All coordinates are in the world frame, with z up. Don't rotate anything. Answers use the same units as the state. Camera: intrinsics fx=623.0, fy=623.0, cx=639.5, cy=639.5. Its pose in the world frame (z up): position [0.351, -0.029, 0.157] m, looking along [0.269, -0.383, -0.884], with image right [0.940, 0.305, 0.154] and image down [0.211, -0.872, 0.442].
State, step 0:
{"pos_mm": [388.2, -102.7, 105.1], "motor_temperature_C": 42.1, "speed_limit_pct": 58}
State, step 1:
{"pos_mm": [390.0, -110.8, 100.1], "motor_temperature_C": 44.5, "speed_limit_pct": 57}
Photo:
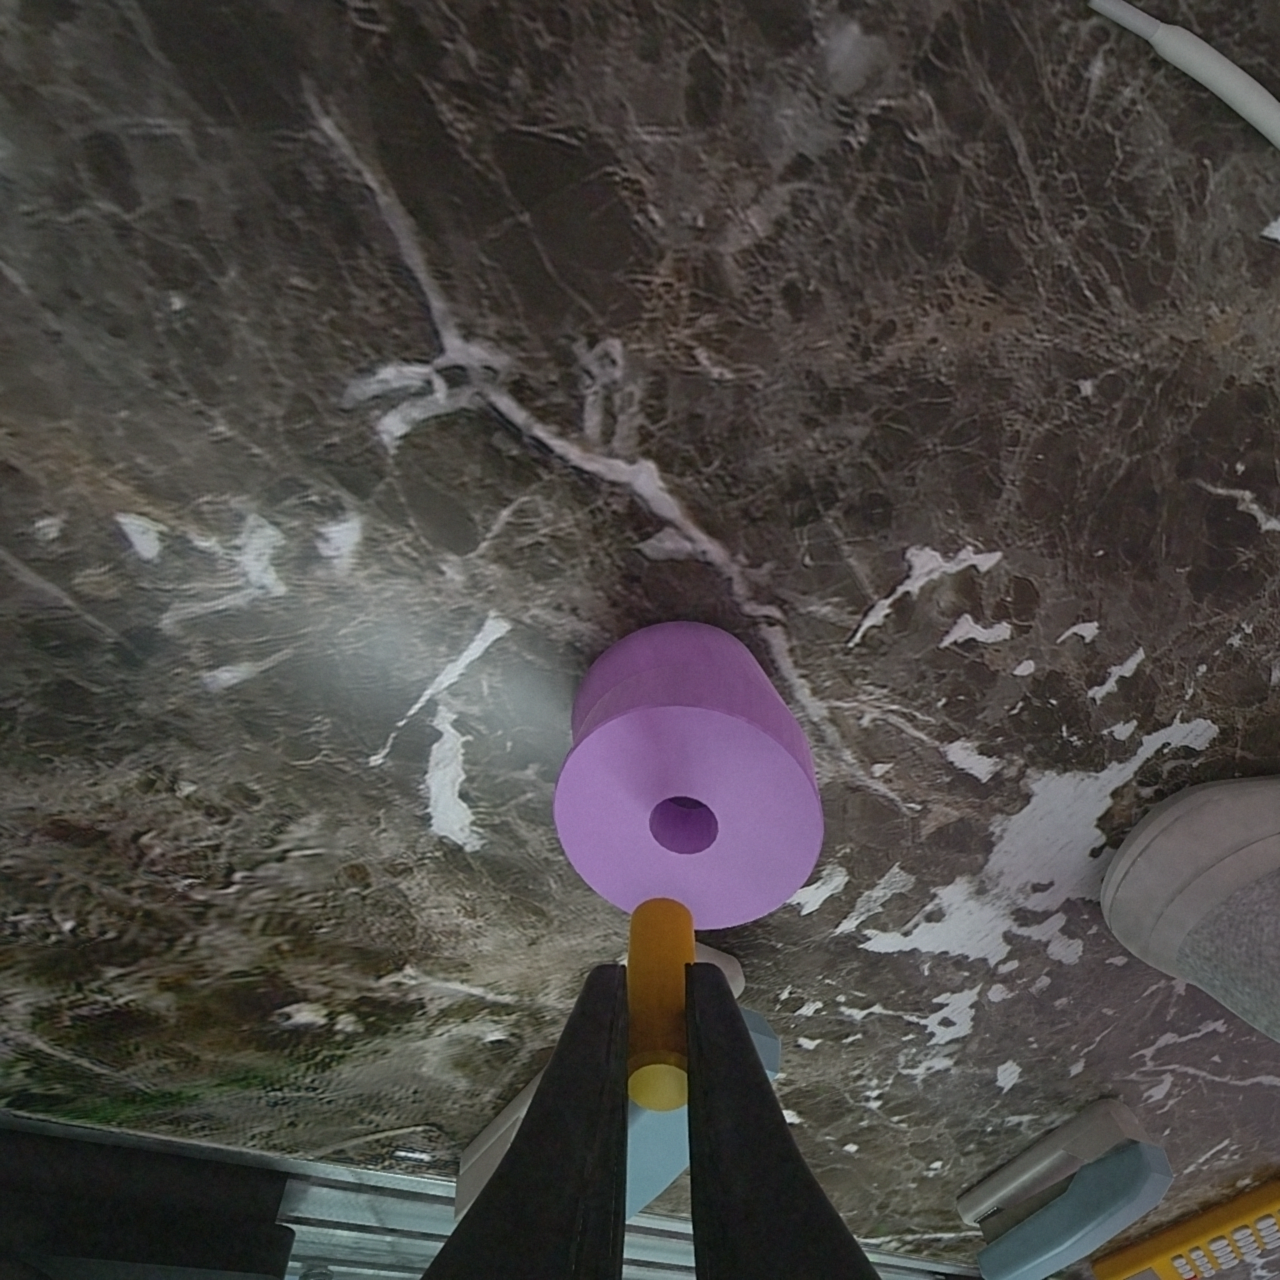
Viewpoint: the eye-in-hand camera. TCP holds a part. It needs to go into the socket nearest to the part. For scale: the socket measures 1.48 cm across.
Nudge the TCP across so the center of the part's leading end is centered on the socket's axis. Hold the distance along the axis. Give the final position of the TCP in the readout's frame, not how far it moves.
[389.7, -102.8, 100.0]

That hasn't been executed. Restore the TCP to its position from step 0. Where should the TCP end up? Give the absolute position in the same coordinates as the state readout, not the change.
[388.2, -102.7, 105.1]

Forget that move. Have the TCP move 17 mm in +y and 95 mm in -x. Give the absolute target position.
[295.0, -93.8, 100.1]
